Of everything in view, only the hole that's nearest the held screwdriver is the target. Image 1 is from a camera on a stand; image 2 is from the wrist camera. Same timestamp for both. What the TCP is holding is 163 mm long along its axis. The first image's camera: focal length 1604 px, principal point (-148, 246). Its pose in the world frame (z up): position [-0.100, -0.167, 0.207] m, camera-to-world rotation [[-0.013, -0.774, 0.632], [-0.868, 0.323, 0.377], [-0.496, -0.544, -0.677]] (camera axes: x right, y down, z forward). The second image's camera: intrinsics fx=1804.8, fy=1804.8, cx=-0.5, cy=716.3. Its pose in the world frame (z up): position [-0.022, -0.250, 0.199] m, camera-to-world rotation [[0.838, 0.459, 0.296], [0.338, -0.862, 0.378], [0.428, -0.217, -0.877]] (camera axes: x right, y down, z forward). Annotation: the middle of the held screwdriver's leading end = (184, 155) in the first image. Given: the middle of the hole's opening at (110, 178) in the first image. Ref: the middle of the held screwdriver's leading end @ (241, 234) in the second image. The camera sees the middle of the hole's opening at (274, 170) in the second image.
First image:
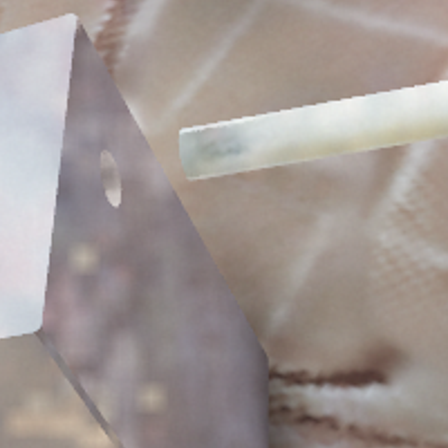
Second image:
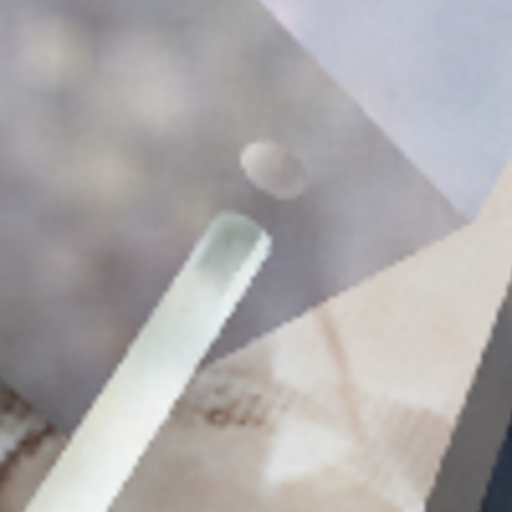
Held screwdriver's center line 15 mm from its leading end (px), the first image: (311, 129)
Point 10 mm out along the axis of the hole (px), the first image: (188, 159)
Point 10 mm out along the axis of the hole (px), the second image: (234, 236)
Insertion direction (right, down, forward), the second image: [0.46, -0.78, 0.42]
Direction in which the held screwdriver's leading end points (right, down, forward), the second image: [0.47, -0.82, 0.33]
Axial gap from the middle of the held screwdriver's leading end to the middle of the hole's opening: 9.6 mm
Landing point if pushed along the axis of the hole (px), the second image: (280, 171)
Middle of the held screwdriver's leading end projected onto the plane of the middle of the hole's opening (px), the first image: (109, 173)

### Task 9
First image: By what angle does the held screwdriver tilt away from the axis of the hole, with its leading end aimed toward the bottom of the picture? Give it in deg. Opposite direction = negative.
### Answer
-2

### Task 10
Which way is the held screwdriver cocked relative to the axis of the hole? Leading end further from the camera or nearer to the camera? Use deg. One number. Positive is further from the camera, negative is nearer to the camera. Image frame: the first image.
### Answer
-5

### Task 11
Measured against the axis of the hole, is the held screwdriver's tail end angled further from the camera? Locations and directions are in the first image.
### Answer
Yes
